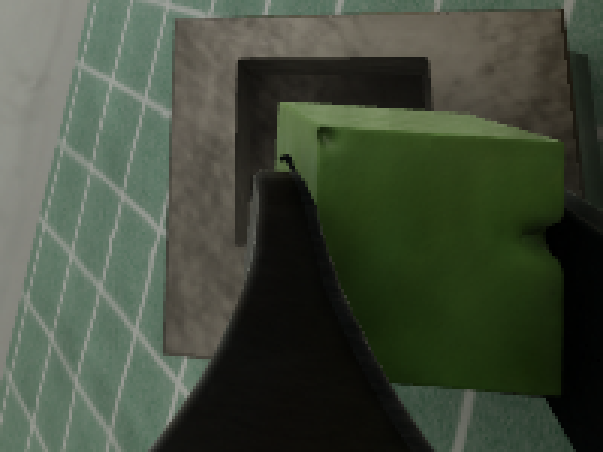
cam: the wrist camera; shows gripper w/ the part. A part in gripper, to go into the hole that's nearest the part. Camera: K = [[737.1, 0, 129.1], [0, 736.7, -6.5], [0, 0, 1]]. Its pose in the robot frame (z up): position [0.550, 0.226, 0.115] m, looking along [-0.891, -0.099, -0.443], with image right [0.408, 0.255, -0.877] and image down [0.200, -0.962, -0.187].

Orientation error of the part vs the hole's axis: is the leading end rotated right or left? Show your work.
Leading end at (370, 204)
30 mm back along its center line: (439, 257)
If it were straight, that would be at (370, 200)
The difference has a component of 64.3 px right
At about 7.69 px/mm, that's 64.3 / 7.69 = 8.4 mm
Its rear end leans asin(8.4 / 30) = 16° that way, so its leading end points left
=> Left
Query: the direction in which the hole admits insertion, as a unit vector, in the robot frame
[-0.64, -0.29, -0.72]
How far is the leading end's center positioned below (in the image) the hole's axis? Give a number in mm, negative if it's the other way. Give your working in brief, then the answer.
Leading end at (370, 204), hole at (333, 153)
Gap along the axis ≈ 8.2 mm
Pushed straight in, it lands at (370, 205)
Its miss has a component of 53.5 px down in the image
Scale that way ≈ 5.43 px/mm
Offset = 53.5 / 5.43 = 9.9 mm
=> 9.9
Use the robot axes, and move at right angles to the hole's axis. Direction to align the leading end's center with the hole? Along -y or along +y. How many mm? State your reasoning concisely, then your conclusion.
Move right ≈ -5.9 mm, along [0.62, 0.36, -0.69]
Move down in the image ≈ -9.8 mm, along [0.45, -0.89, -0.05]
y: -5.9 × 0.36 + -9.8 × -0.89 = 6.6 mm
=> +y, 6.6 mm
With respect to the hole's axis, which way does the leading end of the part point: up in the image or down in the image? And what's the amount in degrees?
Up, 14°
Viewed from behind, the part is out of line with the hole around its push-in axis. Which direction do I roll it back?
Counterclockwise
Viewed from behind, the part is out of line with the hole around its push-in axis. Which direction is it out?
Clockwise
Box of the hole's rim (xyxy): [234, 56, 445, 263]
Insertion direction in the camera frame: [0.30, 0.28, 0.91]
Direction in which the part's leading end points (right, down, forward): [0.01, 0.05, 1.00]
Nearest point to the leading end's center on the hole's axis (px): (331, 149)
